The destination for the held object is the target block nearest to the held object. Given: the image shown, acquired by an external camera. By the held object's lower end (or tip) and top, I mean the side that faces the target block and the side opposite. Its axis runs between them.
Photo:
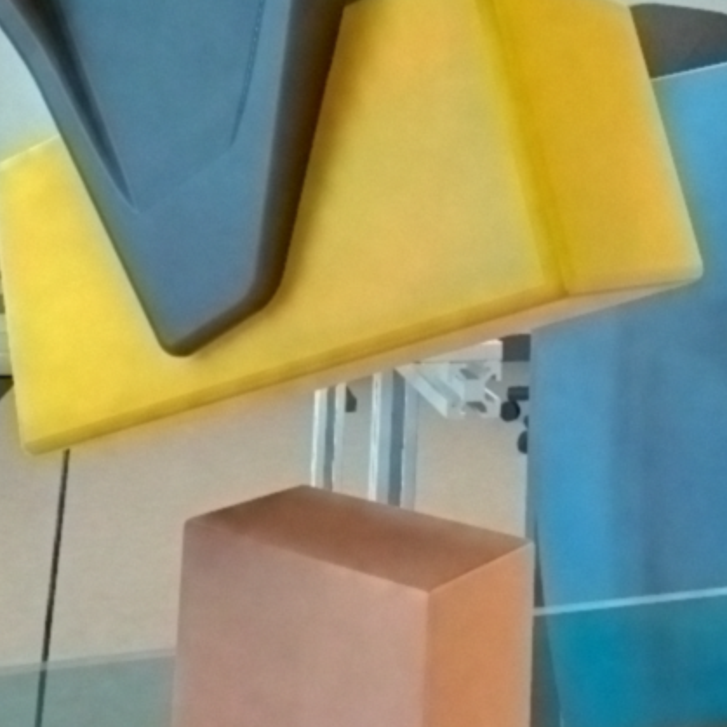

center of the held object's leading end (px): x=366, y=368
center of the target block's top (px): x=360, y=527
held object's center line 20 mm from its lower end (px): x=325, y=163
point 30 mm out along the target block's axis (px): x=375, y=199
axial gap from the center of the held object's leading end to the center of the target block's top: 14 mm
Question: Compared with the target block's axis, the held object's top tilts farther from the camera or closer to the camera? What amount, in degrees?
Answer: farther, 12°
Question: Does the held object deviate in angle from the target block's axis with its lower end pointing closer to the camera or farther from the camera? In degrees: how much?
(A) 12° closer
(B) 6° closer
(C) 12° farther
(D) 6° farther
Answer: A
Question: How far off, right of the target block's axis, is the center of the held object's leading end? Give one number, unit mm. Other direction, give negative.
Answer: 0
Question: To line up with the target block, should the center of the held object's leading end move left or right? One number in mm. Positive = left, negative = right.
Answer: 0
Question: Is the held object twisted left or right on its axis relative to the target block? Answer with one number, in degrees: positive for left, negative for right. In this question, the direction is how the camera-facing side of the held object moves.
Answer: -4
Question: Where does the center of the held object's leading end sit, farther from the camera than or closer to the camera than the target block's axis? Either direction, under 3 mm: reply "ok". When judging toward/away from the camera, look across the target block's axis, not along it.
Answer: ok
